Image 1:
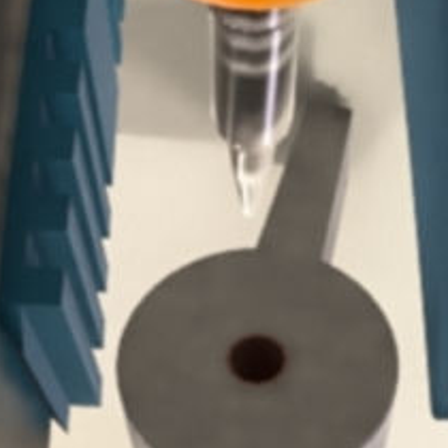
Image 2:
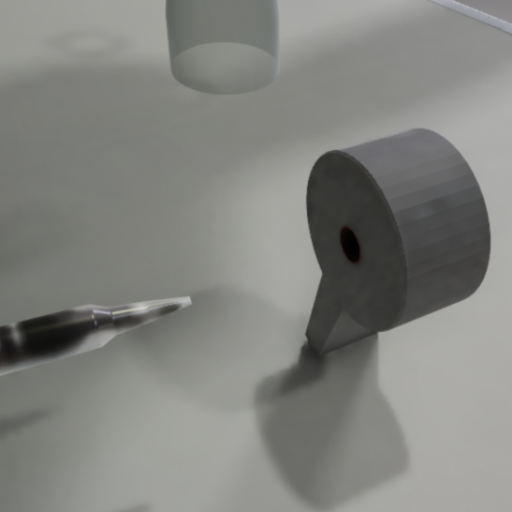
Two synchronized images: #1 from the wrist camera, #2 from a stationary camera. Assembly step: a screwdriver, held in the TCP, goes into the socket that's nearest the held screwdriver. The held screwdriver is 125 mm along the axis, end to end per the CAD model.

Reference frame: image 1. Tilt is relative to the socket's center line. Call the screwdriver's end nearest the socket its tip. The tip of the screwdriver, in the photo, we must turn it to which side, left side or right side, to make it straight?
right
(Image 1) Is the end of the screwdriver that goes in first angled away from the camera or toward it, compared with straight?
away
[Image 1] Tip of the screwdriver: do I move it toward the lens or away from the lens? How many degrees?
Toward the lens, 4°
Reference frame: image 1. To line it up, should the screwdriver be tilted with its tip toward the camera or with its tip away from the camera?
Tilt it 4° with its tip toward the camera.
